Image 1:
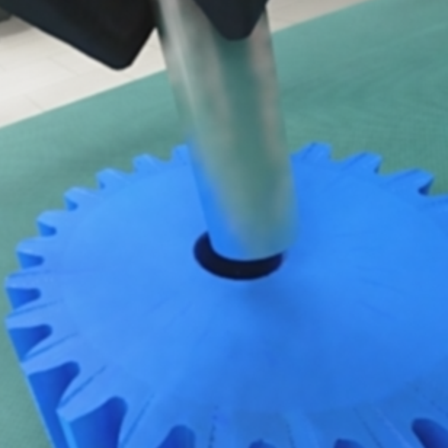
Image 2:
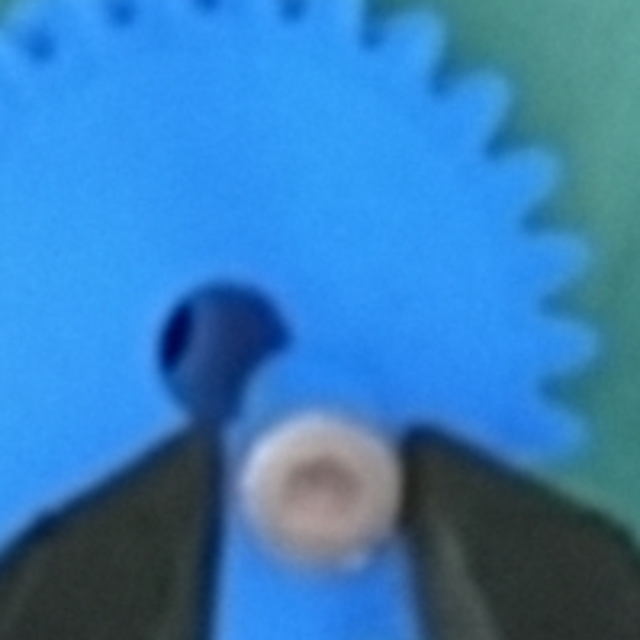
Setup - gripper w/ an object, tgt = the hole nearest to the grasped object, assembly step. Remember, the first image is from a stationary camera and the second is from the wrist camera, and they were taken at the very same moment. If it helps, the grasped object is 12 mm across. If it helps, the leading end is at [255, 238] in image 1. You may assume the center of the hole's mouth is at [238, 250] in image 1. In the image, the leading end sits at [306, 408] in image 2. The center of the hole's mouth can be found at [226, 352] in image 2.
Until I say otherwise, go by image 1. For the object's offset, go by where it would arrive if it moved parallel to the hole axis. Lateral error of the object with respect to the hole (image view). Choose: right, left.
Right

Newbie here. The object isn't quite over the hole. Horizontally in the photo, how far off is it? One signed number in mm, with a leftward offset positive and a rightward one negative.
-2.3 mm
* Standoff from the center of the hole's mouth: 8.4 mm

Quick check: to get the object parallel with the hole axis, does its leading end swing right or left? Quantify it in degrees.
Left, 13 deg

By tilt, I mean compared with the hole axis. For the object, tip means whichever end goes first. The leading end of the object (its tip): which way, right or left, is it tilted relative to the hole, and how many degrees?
Right, 13°
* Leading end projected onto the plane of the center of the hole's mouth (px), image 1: [251, 281]
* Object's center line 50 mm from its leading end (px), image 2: [324, 494]

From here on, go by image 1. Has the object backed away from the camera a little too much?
No

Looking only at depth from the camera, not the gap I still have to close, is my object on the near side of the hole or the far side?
It's on the near side.

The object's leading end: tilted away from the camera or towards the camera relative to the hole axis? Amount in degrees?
Towards, 7 deg

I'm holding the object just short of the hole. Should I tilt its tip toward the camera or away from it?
Away from the camera.
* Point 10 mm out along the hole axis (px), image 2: [252, 360]
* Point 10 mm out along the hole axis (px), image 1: [241, 200]
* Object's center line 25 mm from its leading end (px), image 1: [218, 63]
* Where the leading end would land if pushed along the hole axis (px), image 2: [282, 400]

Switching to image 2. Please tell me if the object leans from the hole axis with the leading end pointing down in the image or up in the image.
Up
